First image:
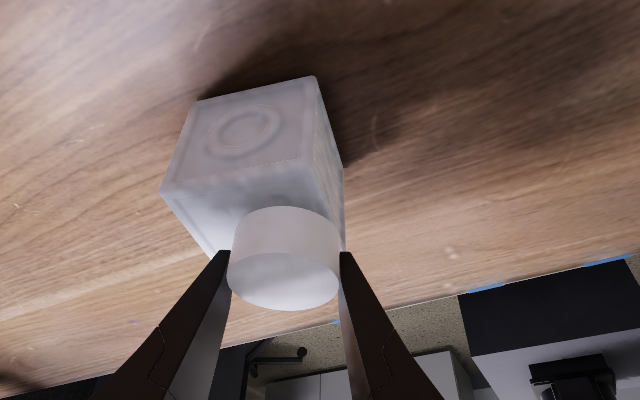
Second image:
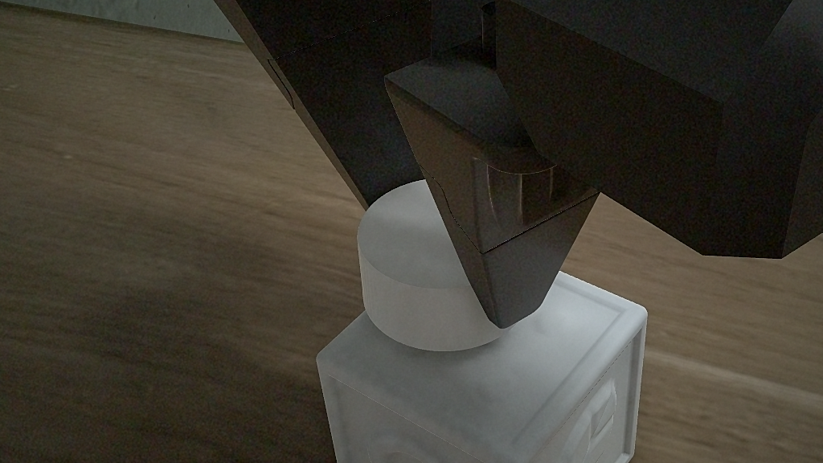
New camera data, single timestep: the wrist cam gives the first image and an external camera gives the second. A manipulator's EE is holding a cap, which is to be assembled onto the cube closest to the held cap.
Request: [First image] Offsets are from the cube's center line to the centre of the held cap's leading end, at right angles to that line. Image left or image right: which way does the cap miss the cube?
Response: Image right

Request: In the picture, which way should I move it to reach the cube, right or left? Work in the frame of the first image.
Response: left
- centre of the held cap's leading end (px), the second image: (446, 290)
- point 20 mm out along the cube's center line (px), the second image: (479, 263)
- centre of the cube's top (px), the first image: (259, 229)
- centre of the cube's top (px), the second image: (482, 331)
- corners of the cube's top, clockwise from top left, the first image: (154, 191), (311, 163), (347, 260), (222, 277)

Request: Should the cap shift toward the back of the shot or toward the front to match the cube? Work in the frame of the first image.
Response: Toward the back

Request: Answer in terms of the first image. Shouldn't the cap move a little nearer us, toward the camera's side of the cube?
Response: No
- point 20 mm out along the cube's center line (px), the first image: (252, 277)
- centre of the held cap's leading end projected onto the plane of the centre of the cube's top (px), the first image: (288, 227)
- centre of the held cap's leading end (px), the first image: (287, 239)
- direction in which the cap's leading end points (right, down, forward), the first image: [0.04, -0.75, 0.66]

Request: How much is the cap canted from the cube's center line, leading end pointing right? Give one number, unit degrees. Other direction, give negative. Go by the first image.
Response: 0.8
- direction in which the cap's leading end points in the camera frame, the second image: [0.05, 0.76, 0.64]
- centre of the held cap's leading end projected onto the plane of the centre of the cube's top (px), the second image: (447, 308)
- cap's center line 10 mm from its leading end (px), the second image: (444, 257)

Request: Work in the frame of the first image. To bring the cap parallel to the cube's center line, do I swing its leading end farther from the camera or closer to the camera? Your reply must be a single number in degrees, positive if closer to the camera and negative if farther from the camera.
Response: -1.2

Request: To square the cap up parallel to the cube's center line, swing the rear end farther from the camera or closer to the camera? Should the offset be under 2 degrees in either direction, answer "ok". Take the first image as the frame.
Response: ok
